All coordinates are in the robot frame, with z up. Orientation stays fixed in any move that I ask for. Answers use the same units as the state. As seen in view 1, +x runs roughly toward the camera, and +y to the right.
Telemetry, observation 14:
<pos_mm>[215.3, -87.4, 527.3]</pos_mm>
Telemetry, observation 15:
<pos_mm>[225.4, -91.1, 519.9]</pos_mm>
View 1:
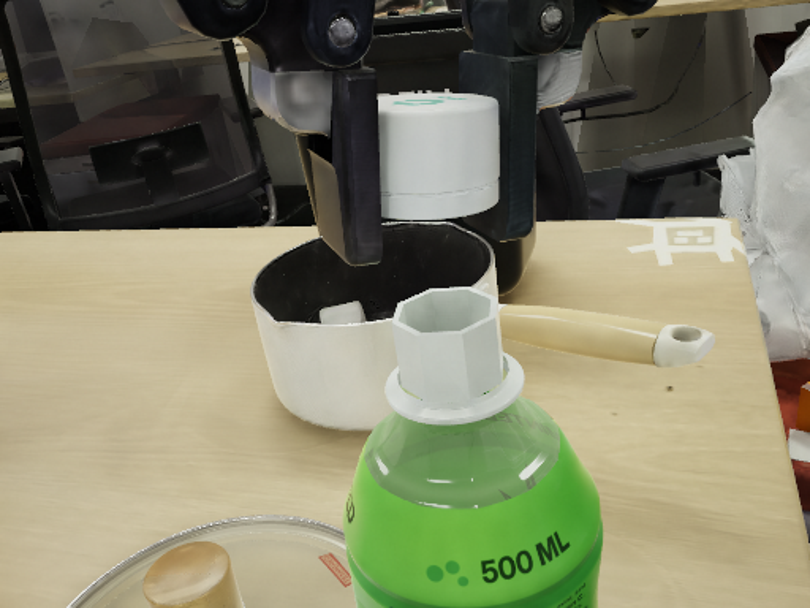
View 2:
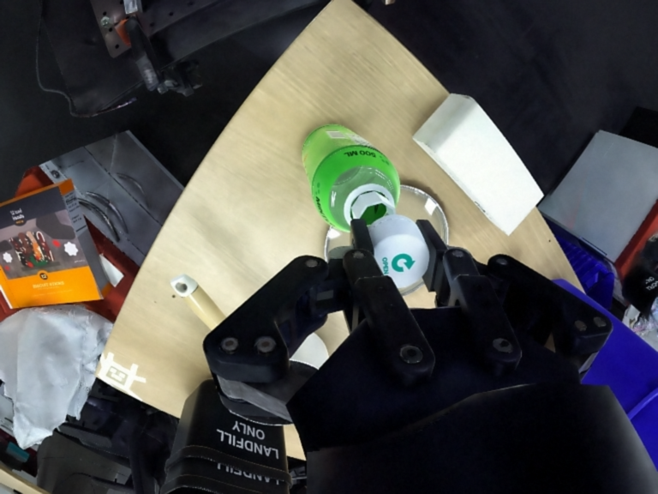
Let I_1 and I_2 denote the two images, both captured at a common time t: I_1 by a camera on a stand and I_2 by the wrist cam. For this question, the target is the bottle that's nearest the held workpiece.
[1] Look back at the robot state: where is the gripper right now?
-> [225.4, -91.1, 519.9]
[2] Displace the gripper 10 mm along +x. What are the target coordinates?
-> [235.4, -91.1, 519.9]
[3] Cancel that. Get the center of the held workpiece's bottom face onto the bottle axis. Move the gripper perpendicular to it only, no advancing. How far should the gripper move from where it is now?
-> [-0.1, 0.9, 0.0]
